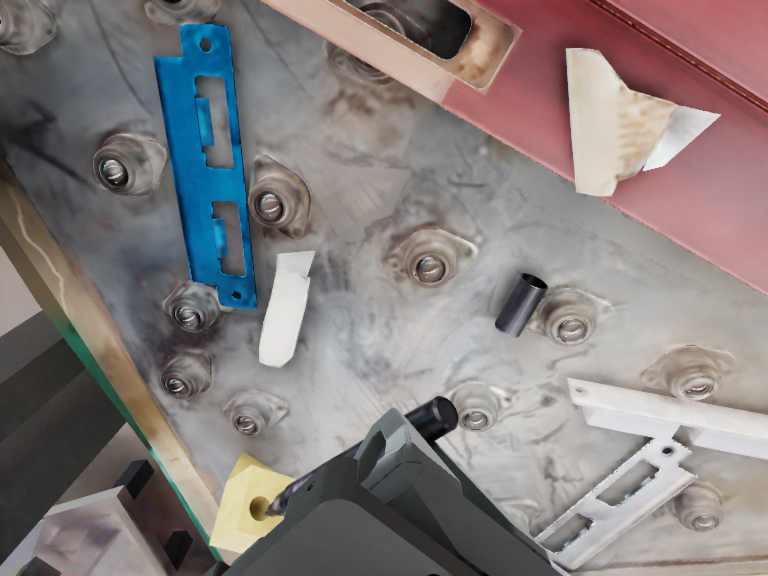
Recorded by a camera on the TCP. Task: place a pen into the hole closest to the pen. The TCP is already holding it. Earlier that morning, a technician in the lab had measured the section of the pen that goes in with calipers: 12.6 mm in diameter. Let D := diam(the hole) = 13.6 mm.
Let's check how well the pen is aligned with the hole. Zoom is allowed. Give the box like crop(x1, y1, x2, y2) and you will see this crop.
crop(220, 476, 320, 576)
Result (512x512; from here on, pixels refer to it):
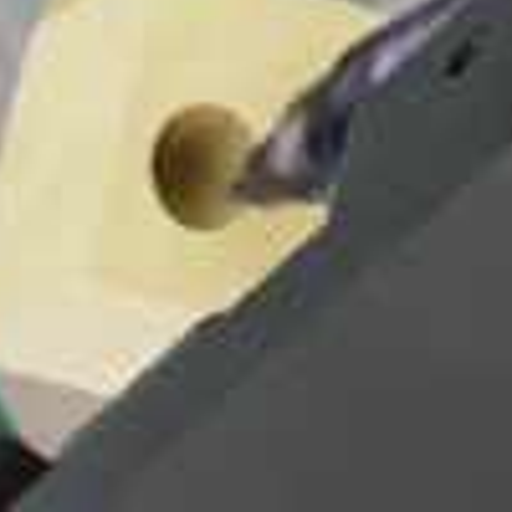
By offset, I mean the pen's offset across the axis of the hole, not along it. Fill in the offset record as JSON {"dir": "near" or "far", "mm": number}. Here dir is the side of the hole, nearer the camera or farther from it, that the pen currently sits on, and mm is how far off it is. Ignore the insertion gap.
{"dir": "near", "mm": 6}
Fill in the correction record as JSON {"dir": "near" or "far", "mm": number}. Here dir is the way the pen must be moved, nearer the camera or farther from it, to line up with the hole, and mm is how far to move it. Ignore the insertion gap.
{"dir": "far", "mm": 6}
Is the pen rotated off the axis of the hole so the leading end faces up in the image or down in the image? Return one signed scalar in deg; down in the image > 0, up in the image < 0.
1
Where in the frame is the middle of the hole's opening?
[206, 166]
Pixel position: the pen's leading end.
[236, 196]
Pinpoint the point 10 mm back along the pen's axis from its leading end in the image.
[284, 168]
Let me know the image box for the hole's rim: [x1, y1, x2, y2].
[150, 103, 260, 231]
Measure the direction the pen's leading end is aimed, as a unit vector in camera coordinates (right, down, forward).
[-0.64, 0.54, 0.54]
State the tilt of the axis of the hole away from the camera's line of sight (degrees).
29
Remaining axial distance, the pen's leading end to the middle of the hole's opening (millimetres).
14 mm
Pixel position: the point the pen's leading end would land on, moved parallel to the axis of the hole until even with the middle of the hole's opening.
[176, 228]
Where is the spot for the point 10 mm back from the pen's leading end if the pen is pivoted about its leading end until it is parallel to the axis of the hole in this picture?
[280, 172]
